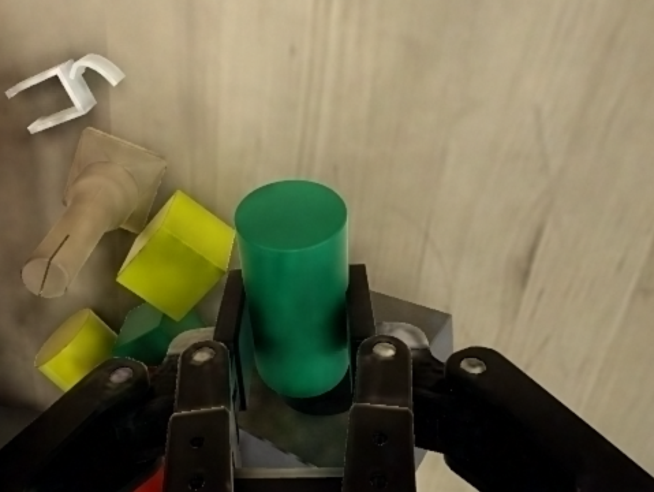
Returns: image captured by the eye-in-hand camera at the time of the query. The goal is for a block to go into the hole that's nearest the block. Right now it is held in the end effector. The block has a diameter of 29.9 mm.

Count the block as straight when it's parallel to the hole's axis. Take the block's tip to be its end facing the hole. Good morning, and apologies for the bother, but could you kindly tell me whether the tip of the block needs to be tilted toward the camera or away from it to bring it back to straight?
Toward

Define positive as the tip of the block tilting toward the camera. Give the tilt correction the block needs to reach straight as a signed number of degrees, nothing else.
11

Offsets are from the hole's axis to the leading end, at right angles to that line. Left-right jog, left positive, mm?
-6.1 mm

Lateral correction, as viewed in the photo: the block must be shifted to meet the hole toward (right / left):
Right

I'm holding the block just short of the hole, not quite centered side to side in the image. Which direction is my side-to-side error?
Leftward.

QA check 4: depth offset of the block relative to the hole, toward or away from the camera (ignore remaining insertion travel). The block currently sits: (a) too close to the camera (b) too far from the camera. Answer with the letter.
b

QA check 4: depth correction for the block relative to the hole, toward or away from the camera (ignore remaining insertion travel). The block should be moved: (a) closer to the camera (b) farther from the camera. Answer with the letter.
a

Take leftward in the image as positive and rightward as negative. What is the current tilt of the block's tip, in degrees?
3°
